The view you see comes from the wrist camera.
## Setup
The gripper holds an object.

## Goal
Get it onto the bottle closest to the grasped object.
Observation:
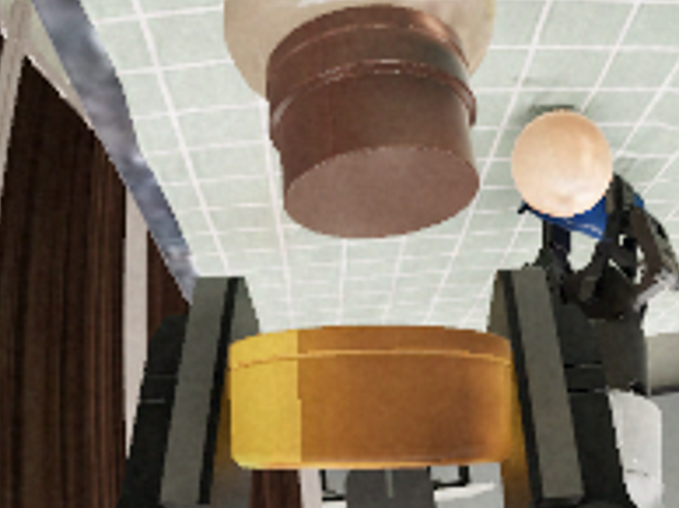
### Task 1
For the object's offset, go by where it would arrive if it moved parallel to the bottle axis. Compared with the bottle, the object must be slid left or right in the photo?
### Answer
Right
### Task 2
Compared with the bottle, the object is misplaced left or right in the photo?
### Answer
Left
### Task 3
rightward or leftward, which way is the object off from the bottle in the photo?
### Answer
leftward
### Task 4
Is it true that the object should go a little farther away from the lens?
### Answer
Yes
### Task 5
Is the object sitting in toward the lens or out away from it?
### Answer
in
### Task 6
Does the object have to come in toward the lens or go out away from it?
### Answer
out
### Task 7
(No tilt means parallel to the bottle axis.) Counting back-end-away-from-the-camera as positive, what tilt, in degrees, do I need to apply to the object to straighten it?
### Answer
-6 degrees
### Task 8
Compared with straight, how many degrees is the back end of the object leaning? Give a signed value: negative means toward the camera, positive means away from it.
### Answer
+6°
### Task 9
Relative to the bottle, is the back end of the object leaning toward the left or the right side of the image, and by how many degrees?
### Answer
Toward the left side, 6 degrees
